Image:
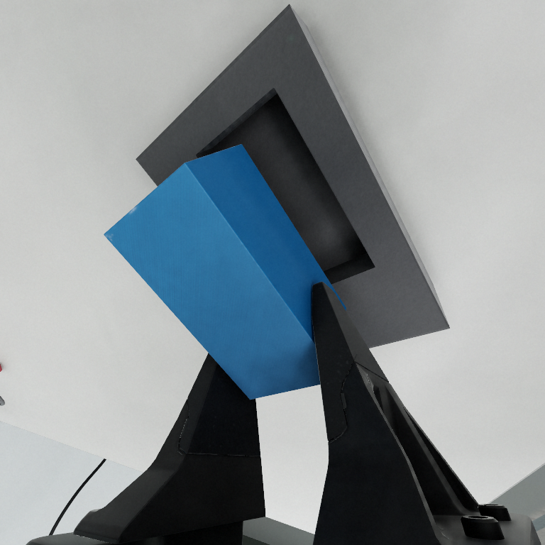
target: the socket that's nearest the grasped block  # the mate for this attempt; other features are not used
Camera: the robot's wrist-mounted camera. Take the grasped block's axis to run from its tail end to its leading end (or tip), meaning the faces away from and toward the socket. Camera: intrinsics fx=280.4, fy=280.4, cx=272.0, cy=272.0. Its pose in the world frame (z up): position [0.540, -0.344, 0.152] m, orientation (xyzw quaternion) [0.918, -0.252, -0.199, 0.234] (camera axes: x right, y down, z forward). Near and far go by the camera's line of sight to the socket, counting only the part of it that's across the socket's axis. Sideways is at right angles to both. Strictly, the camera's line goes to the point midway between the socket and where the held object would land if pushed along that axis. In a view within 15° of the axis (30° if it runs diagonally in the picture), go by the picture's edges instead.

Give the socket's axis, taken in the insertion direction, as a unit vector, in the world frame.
[0.00, 0.00, -1.00]
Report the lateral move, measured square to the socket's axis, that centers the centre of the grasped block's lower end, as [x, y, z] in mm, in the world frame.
[16.6, 7.8, 0.0]
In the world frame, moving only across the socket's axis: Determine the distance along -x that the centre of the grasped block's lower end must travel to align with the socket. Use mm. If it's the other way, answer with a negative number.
-16.6
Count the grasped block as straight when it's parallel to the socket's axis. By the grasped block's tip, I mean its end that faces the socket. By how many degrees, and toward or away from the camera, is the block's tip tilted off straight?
2 degrees, away from the camera.
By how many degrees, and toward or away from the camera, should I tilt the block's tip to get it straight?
2 degrees, toward the camera.
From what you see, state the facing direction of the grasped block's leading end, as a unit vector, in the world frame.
[-0.01, -0.04, -1.00]
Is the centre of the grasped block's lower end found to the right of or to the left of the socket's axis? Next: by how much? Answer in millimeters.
left, 0.9 mm
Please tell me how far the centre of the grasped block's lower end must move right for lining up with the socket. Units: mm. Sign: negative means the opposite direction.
0.9
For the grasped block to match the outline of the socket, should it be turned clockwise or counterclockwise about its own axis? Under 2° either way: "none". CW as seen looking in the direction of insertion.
none
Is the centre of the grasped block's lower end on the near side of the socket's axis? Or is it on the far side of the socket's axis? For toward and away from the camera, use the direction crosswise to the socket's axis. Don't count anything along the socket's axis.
far side
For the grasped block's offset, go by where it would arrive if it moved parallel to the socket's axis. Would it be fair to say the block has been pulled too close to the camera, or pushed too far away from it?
pushed
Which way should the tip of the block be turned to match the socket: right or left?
Left
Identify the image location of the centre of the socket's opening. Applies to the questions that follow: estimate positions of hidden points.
(288, 212)
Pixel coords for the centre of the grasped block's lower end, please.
(261, 254)
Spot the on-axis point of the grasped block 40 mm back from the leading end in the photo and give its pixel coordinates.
(225, 309)
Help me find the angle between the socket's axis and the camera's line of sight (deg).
24°
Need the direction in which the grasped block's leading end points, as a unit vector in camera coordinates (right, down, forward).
[0.26, -0.50, 0.83]
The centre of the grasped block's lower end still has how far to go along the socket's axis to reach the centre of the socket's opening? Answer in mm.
11.0 mm
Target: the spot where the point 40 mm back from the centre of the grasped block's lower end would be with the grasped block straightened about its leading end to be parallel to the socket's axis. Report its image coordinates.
(227, 313)
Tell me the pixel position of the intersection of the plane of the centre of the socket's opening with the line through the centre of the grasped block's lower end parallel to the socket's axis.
(268, 243)
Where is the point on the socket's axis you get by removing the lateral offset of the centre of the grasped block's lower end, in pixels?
(282, 222)
